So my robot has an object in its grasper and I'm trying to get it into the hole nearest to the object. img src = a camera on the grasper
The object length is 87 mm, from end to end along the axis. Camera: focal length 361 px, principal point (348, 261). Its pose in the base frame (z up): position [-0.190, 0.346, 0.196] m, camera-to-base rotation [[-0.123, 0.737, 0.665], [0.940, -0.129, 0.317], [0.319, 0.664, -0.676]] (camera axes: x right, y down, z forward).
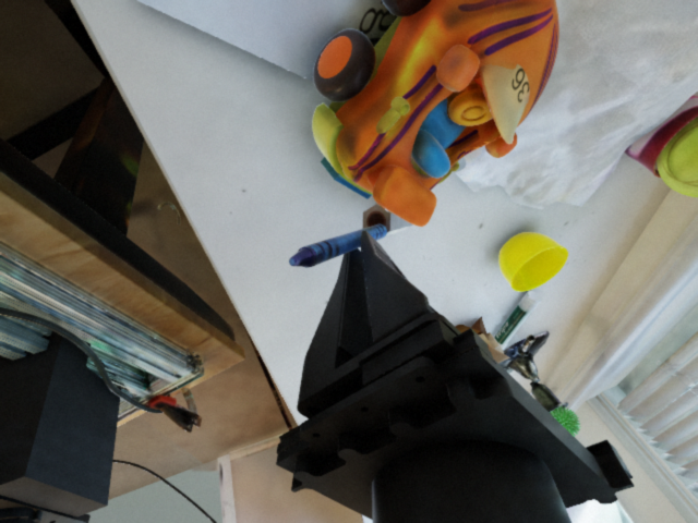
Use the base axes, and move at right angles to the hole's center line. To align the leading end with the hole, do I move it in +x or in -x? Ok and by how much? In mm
3.3 mm -x
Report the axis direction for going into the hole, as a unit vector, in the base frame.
[0.38, 0.74, -0.55]
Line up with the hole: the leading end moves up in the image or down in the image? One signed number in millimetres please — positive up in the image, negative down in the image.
6.0
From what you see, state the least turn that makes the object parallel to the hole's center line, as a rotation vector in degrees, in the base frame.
[2, -1, 0]
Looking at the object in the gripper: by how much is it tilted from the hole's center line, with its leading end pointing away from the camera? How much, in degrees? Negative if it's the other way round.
1
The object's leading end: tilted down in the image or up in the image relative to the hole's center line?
up
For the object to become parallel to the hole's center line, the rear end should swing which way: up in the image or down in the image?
up
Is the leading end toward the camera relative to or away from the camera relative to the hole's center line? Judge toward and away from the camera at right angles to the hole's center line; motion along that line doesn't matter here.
toward
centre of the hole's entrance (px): (376, 221)
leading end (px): (380, 231)
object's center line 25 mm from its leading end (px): (362, 237)
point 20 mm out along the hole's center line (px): (361, 224)
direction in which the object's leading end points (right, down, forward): [0.45, -0.20, 0.87]
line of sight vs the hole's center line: 24°
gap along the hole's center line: 2.1 mm
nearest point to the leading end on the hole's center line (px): (374, 221)
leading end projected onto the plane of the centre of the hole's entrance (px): (381, 230)
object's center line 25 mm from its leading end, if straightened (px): (361, 236)
